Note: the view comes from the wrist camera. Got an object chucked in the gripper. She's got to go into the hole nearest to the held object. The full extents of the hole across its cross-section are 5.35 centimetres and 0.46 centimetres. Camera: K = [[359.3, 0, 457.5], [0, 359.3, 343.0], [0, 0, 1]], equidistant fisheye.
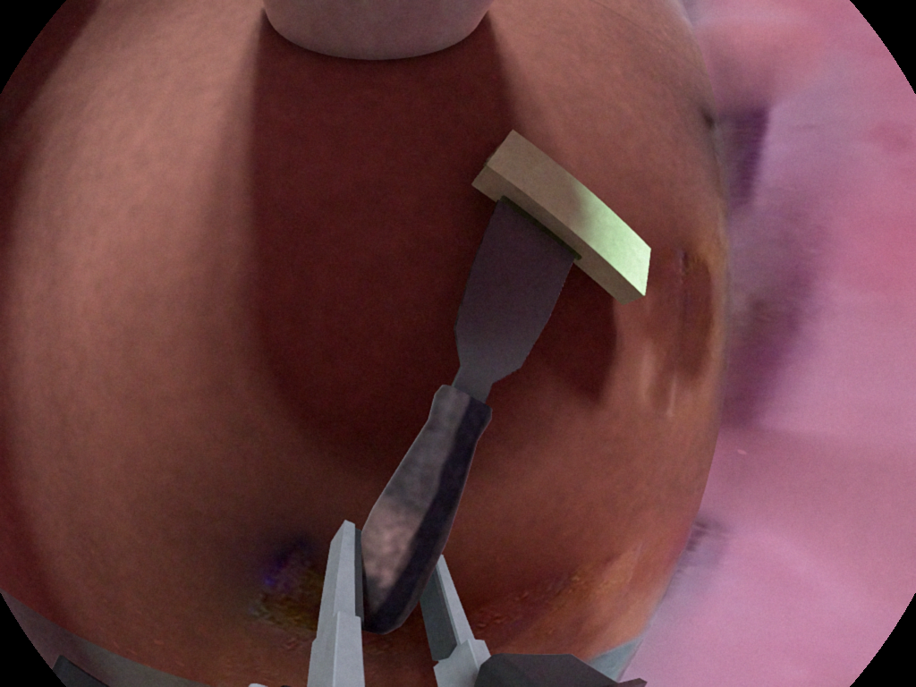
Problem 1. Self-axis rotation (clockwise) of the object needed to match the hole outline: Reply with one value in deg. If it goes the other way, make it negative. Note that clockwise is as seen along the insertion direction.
-1
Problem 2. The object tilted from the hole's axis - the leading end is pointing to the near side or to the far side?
Near side
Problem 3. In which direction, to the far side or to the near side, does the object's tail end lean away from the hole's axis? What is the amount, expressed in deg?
Far side, 5°
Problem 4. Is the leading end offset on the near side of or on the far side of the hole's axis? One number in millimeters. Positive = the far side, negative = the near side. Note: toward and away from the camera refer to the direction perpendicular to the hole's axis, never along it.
-2.9
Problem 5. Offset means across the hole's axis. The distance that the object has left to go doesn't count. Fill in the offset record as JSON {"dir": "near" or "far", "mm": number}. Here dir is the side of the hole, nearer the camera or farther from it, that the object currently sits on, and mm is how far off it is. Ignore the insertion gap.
{"dir": "near", "mm": 2.9}
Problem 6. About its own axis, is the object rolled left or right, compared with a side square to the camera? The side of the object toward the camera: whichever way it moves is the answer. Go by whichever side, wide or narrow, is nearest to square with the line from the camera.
Right
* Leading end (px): [538, 228]
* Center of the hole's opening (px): [542, 228]
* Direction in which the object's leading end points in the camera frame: [0.40, -0.86, 0.33]
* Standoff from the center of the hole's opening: 4.8 mm
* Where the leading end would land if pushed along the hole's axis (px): [540, 223]
